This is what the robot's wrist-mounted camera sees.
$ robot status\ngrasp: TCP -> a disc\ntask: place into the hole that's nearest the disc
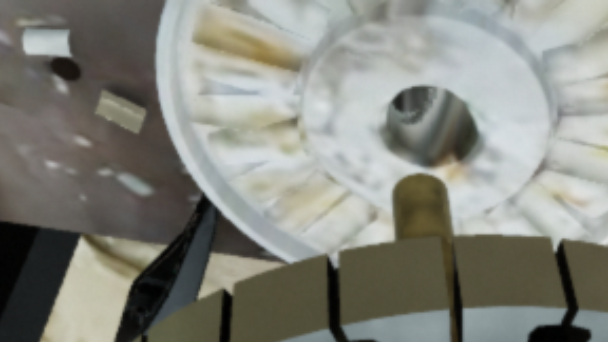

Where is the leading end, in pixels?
(419, 194)
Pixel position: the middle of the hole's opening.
(428, 128)
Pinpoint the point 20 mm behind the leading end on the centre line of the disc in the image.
(427, 256)
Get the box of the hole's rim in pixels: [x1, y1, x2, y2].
[379, 86, 476, 166]
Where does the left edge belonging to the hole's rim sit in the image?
(379, 123)
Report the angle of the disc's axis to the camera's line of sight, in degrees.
42
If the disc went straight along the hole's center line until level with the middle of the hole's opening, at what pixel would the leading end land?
(425, 105)
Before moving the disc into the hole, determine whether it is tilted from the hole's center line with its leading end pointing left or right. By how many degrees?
7 deg left
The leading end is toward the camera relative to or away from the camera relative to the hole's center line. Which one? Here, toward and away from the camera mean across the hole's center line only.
Toward
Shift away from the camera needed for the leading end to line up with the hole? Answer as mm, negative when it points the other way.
7.0
